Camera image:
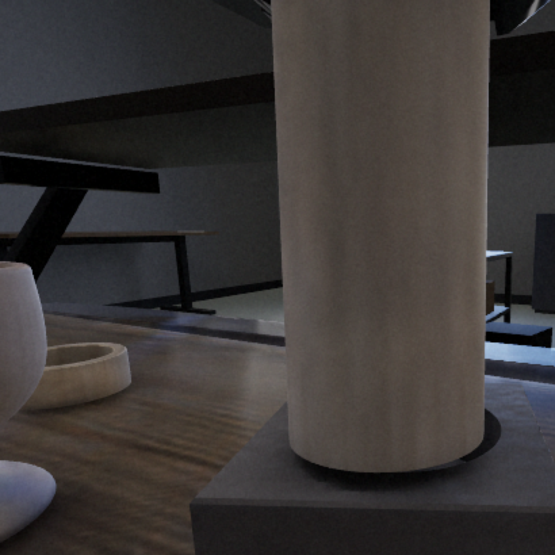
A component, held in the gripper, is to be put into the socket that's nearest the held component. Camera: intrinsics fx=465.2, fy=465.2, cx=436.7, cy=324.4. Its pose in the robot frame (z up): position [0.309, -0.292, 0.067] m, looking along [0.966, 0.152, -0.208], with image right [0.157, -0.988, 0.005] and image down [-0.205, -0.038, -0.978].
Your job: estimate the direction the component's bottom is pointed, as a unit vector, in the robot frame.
[-0.08, -0.01, -1.00]
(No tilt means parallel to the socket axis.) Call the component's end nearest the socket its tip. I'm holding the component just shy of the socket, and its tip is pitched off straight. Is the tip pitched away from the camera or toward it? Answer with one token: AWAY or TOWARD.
TOWARD
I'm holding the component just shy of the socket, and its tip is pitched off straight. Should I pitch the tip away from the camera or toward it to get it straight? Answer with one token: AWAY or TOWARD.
AWAY
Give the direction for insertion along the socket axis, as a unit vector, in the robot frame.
[0.00, 0.00, -1.00]
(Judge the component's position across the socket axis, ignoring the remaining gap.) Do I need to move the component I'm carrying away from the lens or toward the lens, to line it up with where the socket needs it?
I need to move it away from the lens.
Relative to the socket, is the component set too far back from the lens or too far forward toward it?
Too far forward toward the lens, 5.2 mm.
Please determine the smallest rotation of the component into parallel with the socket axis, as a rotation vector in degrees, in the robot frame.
[1, -5, 0]
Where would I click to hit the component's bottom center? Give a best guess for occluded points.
[388, 431]
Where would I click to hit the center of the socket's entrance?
[409, 424]
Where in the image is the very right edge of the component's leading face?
[482, 428]
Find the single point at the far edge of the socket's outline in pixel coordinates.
[407, 392]
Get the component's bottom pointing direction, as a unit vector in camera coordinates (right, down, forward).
[0.00, 0.99, 0.13]
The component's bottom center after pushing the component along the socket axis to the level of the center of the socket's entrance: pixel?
[388, 439]
